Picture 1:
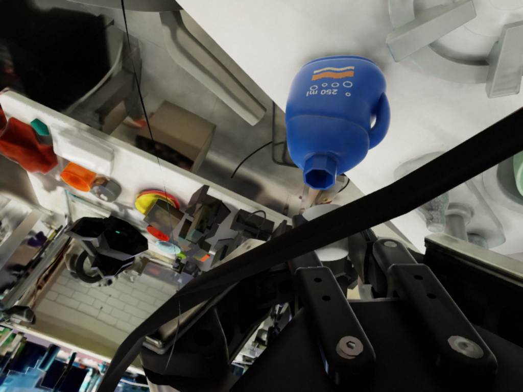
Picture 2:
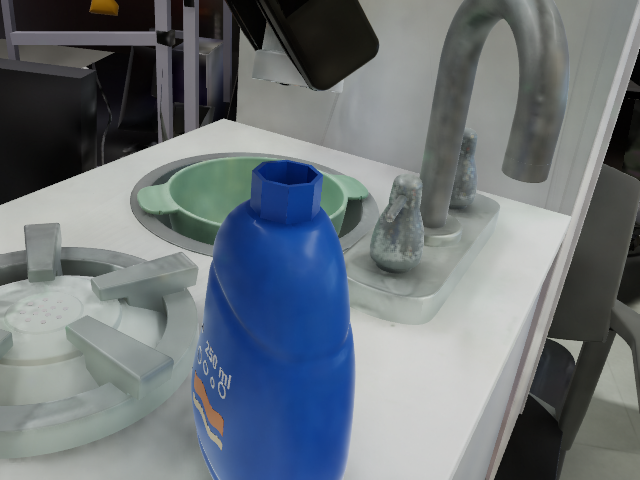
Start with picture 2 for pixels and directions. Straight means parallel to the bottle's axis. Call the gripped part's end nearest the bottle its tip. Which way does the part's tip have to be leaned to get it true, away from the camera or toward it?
Away
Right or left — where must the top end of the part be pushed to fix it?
It must be pushed to the left.
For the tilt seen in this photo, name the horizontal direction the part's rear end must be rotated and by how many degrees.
Left, 4°
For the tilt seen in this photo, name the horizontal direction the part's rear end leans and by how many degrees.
Right, 4°
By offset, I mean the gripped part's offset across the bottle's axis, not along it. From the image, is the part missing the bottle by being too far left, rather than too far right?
No
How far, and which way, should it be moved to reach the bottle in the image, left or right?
0.6 mm left
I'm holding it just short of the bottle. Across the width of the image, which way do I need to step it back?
To the left.
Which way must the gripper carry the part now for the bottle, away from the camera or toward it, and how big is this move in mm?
Toward the camera, 6.8 mm.
